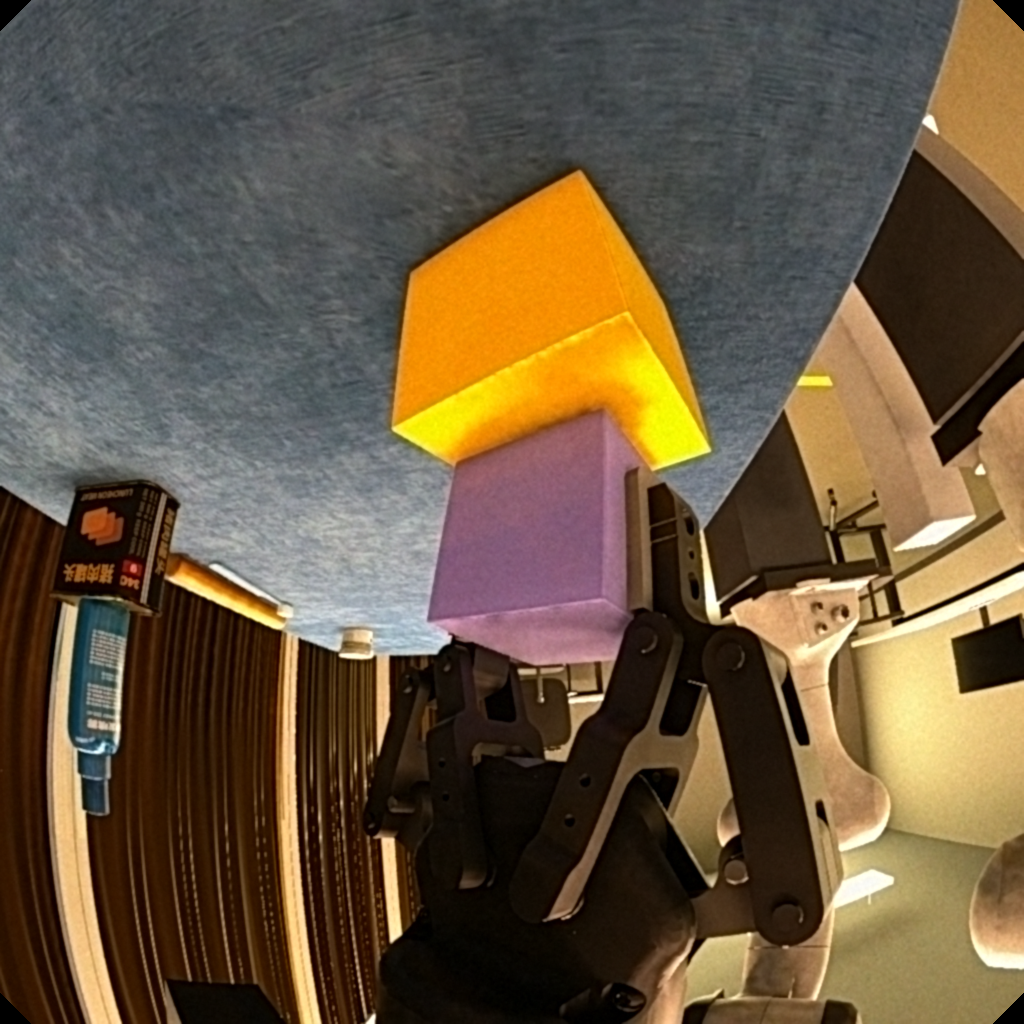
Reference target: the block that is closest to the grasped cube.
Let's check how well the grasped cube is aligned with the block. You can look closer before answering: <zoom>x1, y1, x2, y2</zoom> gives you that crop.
<zoom>340, 310, 840, 810</zoom>
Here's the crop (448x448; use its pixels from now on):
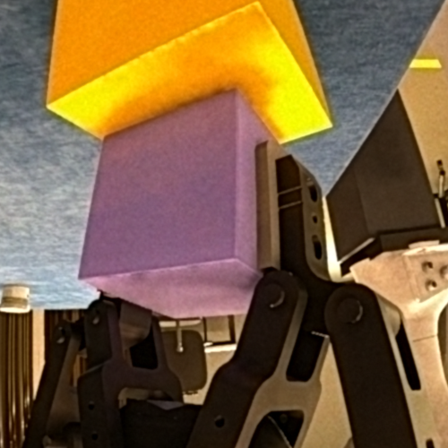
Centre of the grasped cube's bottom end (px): (205, 153)
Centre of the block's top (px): (203, 115)
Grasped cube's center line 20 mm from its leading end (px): (203, 205)
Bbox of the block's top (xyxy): [44, 1, 333, 180]
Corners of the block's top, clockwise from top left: (44, 107), (259, 1), (333, 126), (170, 180)
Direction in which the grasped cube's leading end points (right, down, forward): [0.10, -0.87, 0.49]
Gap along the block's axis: 6 mm
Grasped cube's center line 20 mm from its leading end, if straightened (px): (212, 207)
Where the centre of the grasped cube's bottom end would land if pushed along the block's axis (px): (204, 138)
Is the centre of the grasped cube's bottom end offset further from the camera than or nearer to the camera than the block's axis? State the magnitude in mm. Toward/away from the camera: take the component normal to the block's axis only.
15 mm further
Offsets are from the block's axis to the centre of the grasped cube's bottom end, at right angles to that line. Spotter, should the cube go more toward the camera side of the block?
Yes
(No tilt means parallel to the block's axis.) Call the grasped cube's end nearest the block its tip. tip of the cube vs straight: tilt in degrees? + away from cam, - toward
+6°
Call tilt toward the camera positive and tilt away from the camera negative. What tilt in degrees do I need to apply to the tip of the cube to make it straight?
+6°
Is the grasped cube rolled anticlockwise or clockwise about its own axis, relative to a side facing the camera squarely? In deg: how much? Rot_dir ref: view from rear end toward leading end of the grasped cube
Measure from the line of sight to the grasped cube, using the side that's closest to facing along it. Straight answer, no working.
32° anticlockwise
